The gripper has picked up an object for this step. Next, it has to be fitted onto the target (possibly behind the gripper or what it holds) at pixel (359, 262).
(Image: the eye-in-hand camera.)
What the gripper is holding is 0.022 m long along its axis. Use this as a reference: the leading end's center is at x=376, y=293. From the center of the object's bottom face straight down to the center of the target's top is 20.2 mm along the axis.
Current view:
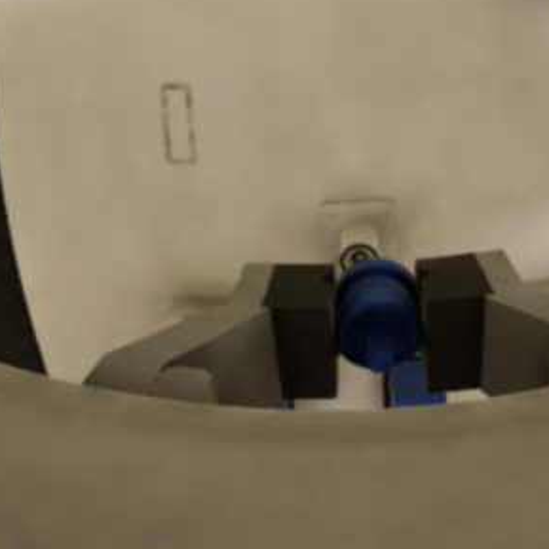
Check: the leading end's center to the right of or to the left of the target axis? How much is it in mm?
3.0 mm right

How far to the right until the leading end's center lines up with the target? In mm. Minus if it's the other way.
-3.0

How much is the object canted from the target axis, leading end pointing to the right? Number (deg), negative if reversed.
0.0

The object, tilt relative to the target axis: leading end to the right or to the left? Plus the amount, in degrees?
0.0 degrees

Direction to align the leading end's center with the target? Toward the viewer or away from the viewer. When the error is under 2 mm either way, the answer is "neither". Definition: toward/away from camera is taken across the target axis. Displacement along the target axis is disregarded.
Away

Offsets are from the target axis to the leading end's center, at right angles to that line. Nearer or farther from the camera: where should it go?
farther

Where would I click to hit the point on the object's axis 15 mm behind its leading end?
x=379, y=338

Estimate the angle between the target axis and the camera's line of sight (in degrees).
25.9

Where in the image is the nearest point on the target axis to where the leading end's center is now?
x=359, y=308

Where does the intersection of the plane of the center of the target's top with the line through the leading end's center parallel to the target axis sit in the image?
x=373, y=248

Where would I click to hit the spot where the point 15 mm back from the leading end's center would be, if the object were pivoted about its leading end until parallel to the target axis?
x=379, y=338

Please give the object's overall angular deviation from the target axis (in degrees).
0.1
